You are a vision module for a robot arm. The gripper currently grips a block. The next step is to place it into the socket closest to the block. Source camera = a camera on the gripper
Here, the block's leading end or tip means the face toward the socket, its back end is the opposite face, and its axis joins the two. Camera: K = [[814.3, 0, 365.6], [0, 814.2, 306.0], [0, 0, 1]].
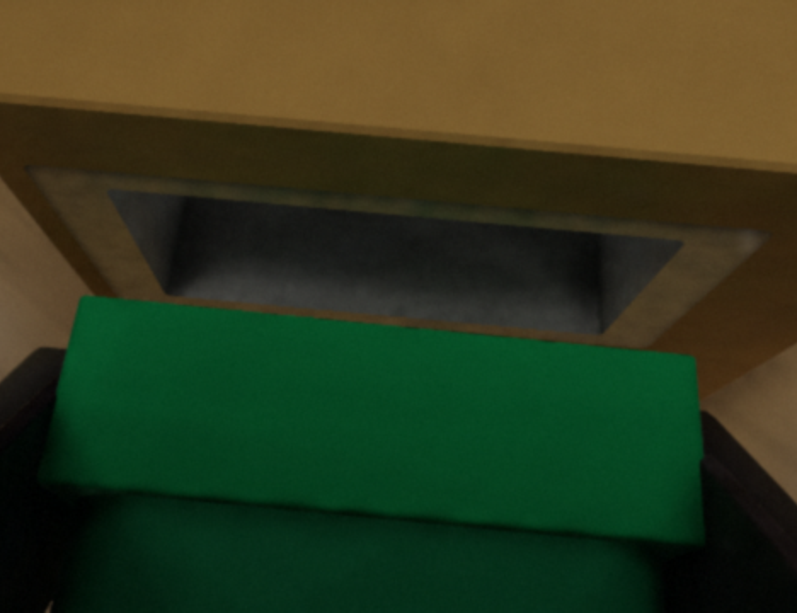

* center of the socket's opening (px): (387, 272)
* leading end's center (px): (379, 375)
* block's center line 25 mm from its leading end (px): (360, 597)
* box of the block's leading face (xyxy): [77, 293, 699, 436]
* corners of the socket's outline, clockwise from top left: (104, 188), (687, 241), (601, 335), (165, 295)
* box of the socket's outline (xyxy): [104, 188, 687, 335]
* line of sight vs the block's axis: 70°
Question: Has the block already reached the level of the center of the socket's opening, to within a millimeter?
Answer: no
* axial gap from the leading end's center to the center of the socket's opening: 14.5 mm
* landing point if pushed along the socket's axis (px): (389, 263)
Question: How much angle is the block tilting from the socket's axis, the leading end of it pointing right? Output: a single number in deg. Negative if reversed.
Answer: 0
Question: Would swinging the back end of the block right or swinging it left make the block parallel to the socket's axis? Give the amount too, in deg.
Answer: 0°
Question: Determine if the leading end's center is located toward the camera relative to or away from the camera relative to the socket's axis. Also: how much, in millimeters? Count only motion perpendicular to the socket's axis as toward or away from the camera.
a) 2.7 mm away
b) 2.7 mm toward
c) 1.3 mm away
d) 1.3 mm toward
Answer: b
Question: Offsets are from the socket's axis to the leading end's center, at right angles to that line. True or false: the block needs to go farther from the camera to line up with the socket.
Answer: True
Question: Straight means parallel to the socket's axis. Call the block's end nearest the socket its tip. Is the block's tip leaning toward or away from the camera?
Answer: It's leaning away from the camera.
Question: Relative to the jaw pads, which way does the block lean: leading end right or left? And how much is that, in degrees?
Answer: 0°
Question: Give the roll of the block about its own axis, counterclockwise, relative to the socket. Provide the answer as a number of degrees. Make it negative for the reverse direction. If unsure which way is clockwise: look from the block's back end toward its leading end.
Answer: -1
